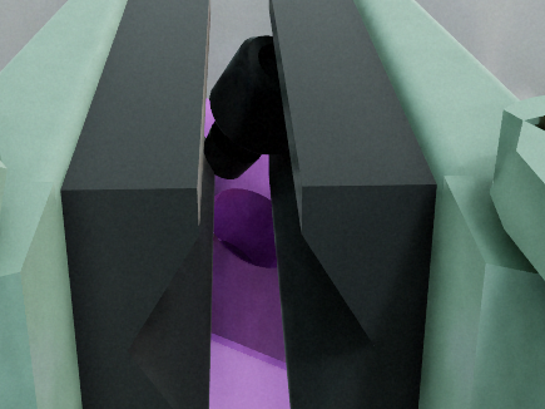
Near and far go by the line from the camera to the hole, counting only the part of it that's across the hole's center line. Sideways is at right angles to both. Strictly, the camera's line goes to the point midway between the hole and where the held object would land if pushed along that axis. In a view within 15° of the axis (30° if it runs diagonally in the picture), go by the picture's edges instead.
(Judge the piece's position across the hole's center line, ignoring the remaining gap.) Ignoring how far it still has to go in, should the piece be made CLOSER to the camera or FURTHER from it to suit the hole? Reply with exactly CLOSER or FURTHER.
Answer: CLOSER
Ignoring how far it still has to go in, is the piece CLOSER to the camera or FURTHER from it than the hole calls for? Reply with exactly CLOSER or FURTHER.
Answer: FURTHER
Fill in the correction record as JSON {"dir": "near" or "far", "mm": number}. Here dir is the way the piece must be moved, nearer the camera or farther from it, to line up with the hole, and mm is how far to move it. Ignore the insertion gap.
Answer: {"dir": "near", "mm": 1.5}
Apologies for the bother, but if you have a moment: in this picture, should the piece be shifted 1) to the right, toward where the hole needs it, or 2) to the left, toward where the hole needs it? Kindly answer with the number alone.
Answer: 1
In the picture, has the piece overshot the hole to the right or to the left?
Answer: It has overshot to the left.
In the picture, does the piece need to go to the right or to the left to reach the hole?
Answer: It needs to go to the right.
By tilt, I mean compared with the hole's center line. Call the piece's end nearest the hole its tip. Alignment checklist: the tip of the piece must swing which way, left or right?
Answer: right
